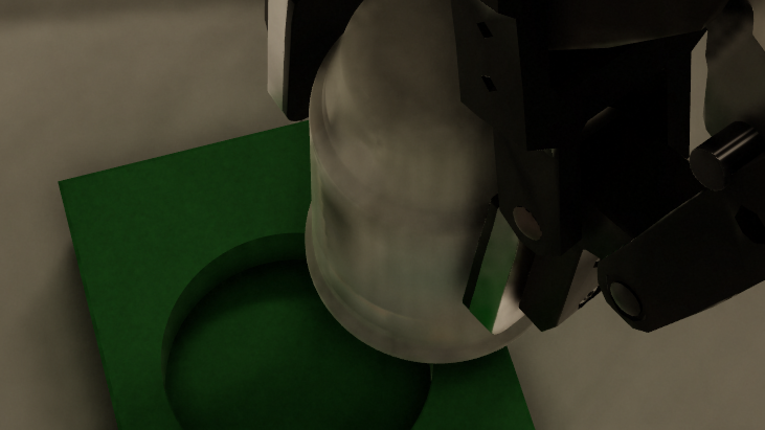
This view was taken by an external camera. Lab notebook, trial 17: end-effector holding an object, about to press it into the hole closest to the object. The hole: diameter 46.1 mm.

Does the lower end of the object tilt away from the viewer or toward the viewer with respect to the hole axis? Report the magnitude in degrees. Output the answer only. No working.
2° away

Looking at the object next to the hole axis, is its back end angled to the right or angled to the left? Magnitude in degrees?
1° left

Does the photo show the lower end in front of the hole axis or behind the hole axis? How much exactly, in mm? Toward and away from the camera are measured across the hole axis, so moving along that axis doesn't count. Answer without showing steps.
18 mm behind

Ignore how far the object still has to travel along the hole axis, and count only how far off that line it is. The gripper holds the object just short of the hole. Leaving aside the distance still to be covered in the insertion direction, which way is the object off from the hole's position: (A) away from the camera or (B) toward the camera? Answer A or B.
A
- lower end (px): [435, 242]
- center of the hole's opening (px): [296, 356]
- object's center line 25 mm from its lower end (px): [438, 181]
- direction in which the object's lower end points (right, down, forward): [0.06, 0.44, 0.90]
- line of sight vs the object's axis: 23°
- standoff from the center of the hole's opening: 9 mm
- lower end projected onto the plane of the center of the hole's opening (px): [433, 265]
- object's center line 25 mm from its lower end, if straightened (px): [441, 176]
